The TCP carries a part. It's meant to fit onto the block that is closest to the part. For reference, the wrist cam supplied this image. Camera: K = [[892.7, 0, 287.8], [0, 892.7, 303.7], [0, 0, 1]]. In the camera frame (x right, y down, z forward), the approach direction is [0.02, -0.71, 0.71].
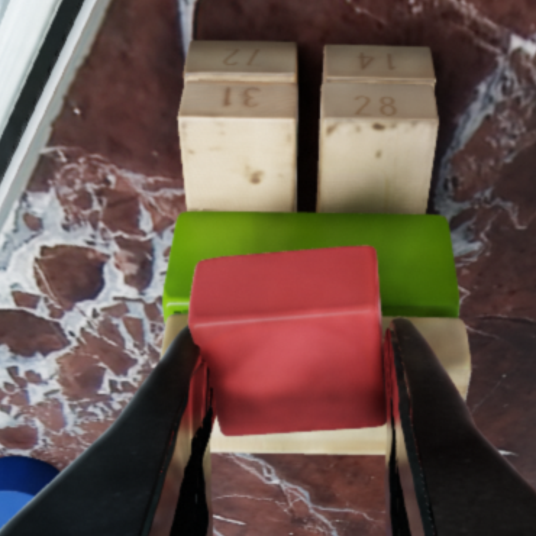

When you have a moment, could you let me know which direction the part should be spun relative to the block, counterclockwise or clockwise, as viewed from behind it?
Clockwise
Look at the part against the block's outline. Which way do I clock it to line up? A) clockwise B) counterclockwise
A
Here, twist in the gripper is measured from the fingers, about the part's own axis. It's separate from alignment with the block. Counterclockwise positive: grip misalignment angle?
+6.6°
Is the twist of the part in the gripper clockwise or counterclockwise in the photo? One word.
counterclockwise
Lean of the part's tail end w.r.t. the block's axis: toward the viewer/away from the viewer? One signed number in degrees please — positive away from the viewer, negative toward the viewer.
0.7
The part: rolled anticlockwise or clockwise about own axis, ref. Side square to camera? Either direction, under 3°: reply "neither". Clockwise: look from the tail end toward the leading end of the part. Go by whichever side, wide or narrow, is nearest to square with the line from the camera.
anticlockwise
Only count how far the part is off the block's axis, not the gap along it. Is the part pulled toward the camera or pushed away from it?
pulled
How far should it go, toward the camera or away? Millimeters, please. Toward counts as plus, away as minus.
-30.0 mm
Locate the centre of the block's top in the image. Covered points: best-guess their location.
(314, 415)
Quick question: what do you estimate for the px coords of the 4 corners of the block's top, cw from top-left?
(157, 366), (474, 369), (455, 459), (172, 455)
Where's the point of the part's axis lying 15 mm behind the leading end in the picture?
(294, 379)
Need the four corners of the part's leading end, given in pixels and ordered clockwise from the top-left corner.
(194, 256), (375, 241), (385, 364), (227, 374)
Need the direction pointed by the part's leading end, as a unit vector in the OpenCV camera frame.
[0.02, -0.72, 0.70]
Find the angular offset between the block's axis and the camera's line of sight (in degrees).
52.0°
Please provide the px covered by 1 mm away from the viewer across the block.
3.1
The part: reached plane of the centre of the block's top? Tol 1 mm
yes
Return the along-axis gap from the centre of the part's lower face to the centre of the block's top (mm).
0.8 mm
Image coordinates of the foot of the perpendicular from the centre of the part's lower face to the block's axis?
(314, 418)
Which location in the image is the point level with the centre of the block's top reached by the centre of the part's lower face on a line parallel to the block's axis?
(295, 310)
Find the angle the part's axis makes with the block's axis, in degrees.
0.8°
